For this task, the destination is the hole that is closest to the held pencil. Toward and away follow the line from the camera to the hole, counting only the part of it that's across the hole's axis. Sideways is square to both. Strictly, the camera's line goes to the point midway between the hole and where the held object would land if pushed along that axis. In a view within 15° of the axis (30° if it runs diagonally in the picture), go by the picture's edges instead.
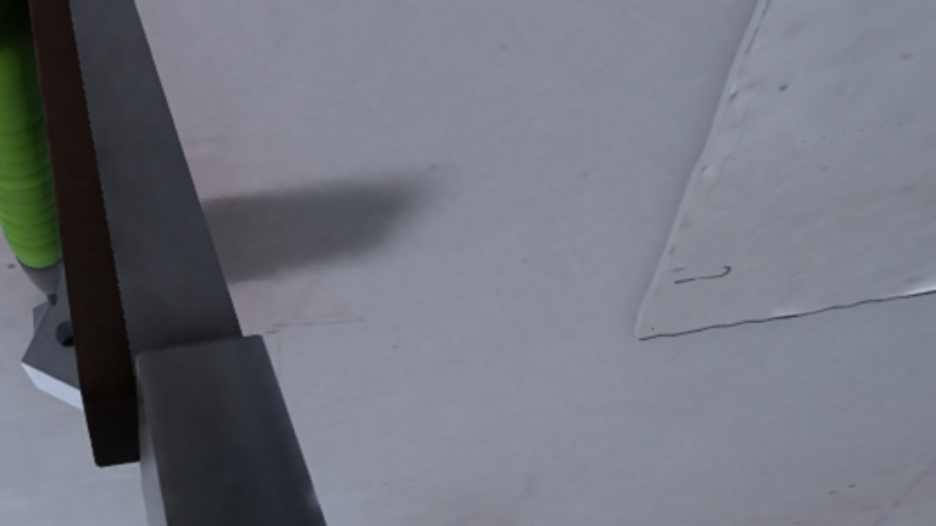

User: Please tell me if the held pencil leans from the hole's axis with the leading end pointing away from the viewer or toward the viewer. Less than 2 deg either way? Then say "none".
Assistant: toward
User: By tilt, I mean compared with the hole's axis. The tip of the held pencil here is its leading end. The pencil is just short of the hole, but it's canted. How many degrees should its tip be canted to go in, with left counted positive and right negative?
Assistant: -5.0°
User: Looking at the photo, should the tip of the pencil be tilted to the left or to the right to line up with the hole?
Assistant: To the right.
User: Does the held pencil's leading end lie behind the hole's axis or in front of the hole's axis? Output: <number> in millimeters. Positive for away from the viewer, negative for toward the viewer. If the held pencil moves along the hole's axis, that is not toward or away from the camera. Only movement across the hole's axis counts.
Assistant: -2.5
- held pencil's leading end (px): x=53, y=306
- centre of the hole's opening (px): x=67, y=333
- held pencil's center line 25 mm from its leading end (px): x=39, y=235
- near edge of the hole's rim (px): x=73, y=345
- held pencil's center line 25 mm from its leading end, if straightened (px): x=30, y=252
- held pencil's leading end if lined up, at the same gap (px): x=49, y=292
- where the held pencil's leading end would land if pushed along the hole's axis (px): x=71, y=346
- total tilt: 6.6 deg
